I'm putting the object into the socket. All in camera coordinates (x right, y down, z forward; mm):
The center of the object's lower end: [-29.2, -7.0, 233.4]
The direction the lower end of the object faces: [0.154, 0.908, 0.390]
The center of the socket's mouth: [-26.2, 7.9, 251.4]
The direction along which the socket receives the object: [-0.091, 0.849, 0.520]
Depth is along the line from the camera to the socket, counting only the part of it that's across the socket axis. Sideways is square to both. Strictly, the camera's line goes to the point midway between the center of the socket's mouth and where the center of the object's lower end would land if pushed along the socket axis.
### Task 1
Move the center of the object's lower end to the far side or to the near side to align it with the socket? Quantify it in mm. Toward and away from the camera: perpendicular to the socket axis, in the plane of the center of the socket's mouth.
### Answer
7.2 mm to the far side
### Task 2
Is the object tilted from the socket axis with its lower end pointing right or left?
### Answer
right
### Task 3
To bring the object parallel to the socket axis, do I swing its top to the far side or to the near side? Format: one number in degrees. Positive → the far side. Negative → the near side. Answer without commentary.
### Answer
-9
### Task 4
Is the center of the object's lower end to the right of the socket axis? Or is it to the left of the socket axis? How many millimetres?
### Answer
5.5 mm left
